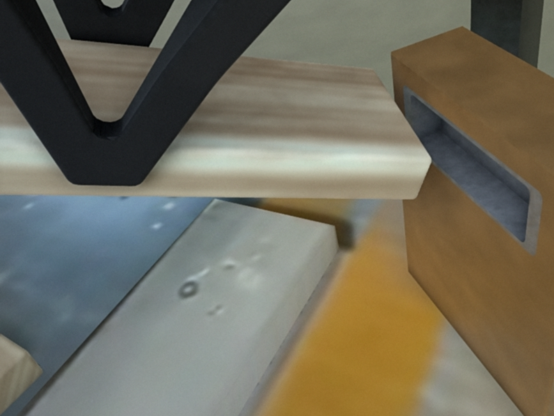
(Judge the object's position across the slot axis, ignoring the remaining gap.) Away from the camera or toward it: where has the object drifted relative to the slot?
Away from it

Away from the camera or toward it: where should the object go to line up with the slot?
Toward it

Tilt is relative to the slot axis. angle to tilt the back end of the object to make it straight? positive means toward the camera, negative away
-8°

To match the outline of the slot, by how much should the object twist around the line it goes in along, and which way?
Anticlockwise, 5°.

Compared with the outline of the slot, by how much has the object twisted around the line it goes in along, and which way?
Clockwise, 5°.

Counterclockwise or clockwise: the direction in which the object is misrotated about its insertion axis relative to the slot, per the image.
clockwise

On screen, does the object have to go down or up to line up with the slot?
Down

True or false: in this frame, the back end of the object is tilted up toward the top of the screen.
True

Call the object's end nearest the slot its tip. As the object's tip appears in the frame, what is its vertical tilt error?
Tip tilted down

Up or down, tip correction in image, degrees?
Up 22°
